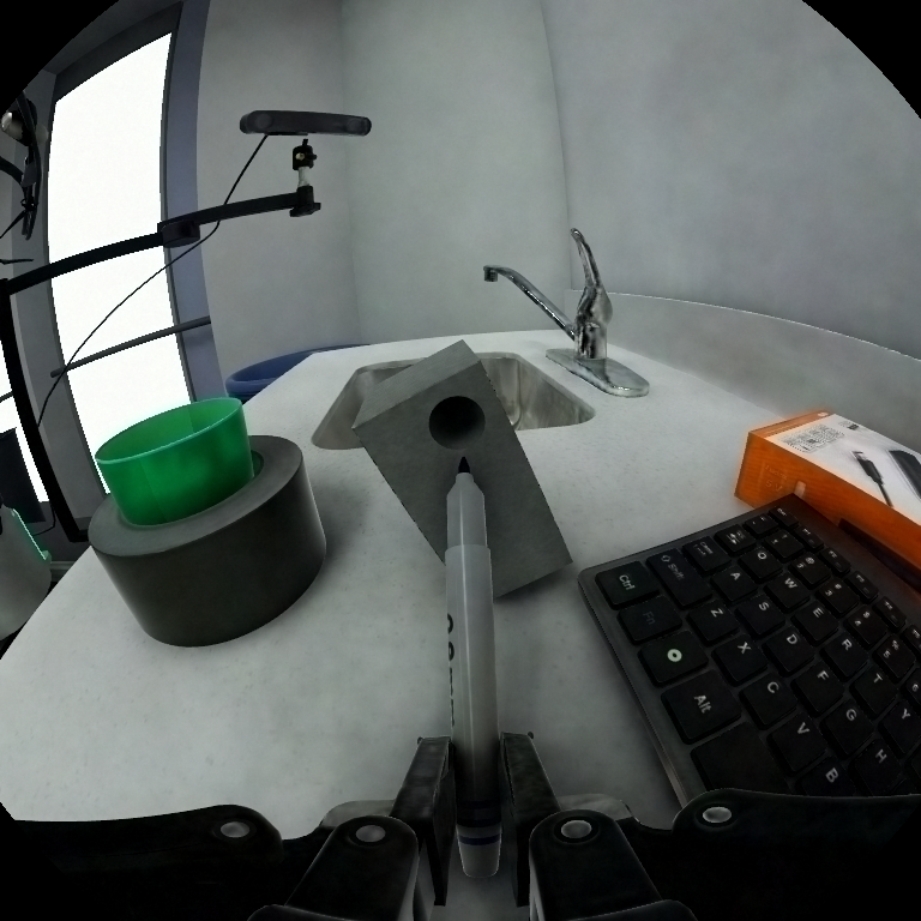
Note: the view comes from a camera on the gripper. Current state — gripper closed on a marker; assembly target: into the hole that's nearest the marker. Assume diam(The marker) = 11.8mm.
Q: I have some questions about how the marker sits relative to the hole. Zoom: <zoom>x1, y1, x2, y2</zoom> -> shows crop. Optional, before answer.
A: <zoom>330, 330, 580, 580</zoom>
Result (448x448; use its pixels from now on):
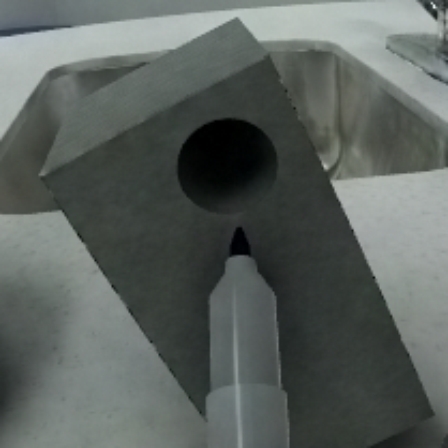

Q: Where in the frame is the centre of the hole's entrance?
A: (227, 167)

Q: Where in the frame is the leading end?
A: (238, 226)

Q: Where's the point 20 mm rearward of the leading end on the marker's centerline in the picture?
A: (243, 335)

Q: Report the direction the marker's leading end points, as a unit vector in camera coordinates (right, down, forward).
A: [-0.03, -0.84, 0.54]

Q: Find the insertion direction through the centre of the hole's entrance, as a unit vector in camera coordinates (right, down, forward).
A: [-0.10, -0.42, 0.90]

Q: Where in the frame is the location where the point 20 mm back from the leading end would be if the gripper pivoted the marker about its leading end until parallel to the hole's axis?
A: (254, 284)

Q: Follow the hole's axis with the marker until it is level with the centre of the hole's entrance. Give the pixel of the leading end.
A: (236, 215)

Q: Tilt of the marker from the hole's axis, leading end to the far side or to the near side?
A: Near side

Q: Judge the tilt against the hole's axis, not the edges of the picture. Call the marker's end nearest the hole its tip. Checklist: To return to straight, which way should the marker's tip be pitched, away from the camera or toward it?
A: The tip should be pitched 31° away from the camera.

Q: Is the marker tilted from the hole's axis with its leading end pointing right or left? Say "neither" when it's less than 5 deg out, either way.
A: Right

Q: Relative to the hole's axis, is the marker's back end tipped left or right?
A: Left

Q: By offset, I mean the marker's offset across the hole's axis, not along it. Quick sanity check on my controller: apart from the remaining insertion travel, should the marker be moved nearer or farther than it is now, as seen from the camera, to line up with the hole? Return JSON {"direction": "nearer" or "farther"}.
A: {"direction": "nearer"}

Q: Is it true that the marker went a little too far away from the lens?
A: Yes

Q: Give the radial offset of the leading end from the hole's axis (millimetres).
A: 9
